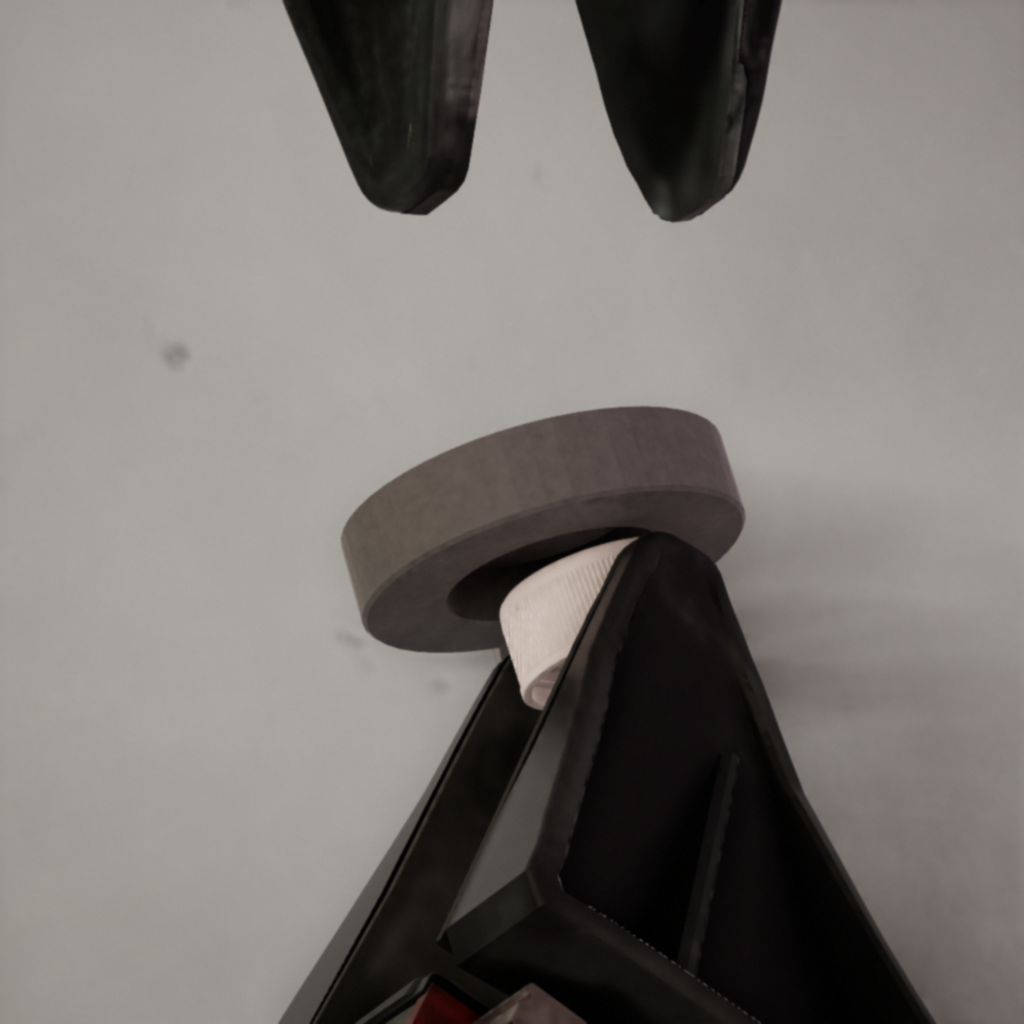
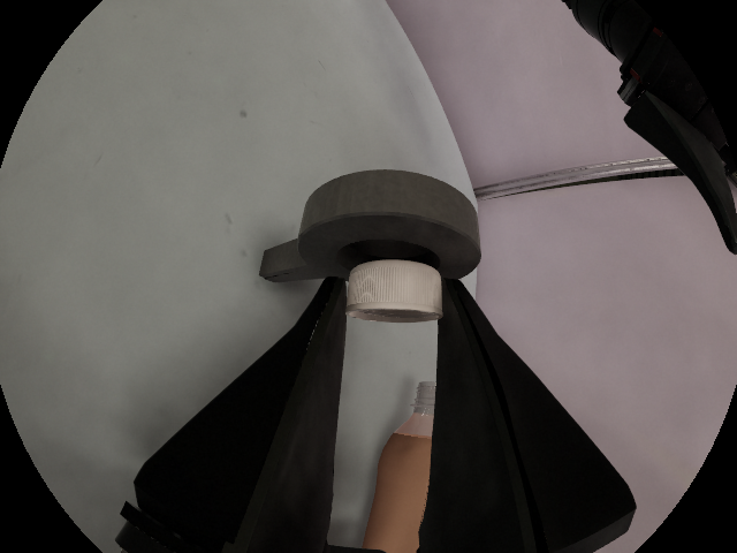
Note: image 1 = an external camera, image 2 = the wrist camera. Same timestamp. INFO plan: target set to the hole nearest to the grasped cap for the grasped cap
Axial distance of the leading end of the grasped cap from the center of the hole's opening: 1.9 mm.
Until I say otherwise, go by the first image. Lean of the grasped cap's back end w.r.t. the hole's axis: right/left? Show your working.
Leading end at [593, 577]
10 mm back along its center line: [615, 641]
If it were straight, that would be at [612, 642]
The difference has a component of 3.0 px right
At about 7.06 px/mm, that's 3.0 / 7.06 = 0.4 mm
Its back end leans asin(0.4 / 10) = 2° that way, so its leading end points left
So: Right

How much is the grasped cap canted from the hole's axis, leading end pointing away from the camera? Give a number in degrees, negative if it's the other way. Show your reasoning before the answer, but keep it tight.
If it were straight, the grasped cap would be seen about 72° from end-on
It's seen about 71° from end-on
Its back end leans 72 - 71 = 1° toward the camera, so its leading end points away from the camera
So: 1

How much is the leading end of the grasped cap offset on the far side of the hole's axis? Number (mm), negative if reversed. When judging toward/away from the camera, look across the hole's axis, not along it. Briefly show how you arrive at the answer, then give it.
The first image: leading end at [593, 577], hole at [555, 574]
The second image: leading end at [395, 273], hole at [388, 262]
Let g be the gap along the axis, d the offset away from the first image's camera, and s the offset to the right in the first image
s ≈ 5.1 mm
In the first image it looks 2.0 mm out along the axis: 0.95 g + 0.32 d = 2.0
In the second image it looks 2.6 mm across the axis (right is positive): -0.8 d + 0.61 s = 2.6
Solving: g = 1.9 mm, d = 0.6 mm
So: 0.6

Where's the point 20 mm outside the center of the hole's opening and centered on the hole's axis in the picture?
[594, 704]

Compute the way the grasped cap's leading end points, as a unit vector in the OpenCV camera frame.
[-0.30, -0.89, 0.34]

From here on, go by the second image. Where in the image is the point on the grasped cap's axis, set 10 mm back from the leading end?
[394, 304]

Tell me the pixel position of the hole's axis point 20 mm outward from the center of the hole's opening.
[383, 327]

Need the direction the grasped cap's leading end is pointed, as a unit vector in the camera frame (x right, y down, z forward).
[0.06, -0.96, 0.28]

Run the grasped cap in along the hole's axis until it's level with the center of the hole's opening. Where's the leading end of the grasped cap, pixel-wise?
[395, 268]

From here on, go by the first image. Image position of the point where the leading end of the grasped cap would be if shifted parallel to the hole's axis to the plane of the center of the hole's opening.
[590, 566]

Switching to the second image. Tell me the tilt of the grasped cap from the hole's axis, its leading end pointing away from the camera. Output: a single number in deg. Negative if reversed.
-2

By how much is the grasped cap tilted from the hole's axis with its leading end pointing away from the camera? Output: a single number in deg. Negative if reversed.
-2
